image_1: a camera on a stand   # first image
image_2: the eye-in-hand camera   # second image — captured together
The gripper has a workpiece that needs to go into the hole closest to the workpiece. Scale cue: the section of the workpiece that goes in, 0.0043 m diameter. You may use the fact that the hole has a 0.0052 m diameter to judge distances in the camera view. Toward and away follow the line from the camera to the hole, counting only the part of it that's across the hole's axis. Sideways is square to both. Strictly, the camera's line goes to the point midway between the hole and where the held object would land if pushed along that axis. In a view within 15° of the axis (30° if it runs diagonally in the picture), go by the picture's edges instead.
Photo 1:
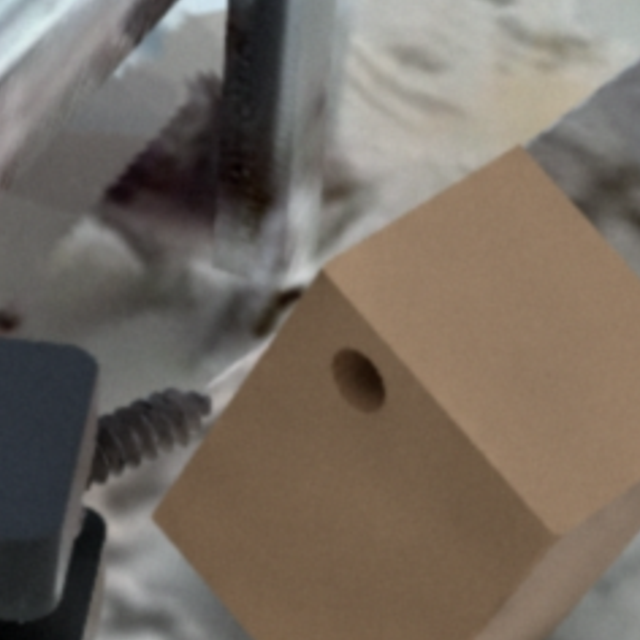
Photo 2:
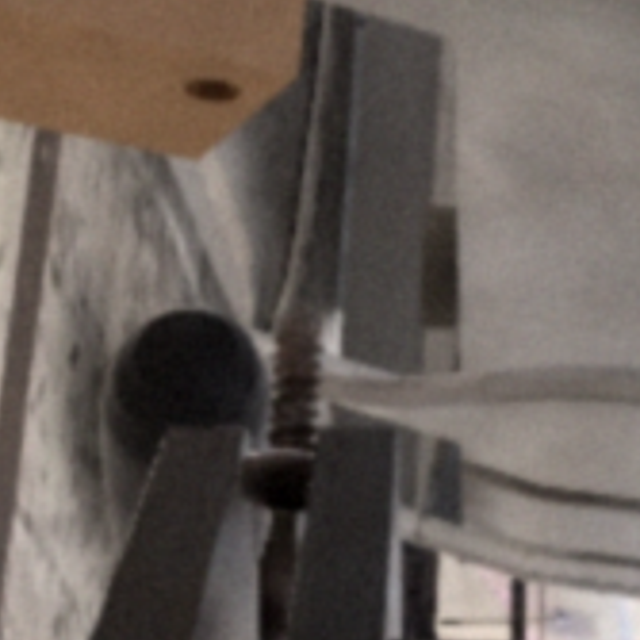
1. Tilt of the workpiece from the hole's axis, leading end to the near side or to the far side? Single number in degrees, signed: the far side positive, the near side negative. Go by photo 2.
+8

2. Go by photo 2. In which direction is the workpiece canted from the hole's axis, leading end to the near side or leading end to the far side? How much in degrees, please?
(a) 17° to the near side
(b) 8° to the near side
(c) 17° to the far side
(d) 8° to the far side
d

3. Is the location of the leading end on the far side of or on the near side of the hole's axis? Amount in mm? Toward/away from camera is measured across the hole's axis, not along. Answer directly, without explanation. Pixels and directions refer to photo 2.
1.3 mm to the far side

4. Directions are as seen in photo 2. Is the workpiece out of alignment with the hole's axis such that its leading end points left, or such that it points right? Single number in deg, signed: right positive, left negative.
0
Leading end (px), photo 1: (207, 402)
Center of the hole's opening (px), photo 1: (358, 380)
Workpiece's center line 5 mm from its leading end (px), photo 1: (150, 428)
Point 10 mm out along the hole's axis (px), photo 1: (264, 440)
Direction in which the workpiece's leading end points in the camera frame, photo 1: [0.79, -0.33, 0.51]
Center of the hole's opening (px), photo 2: (211, 90)
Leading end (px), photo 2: (301, 308)
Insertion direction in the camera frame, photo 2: [0.04, -0.87, 0.48]
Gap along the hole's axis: 18.8 mm
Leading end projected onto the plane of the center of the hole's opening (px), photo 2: (319, 105)
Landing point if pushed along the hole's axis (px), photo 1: (390, 288)
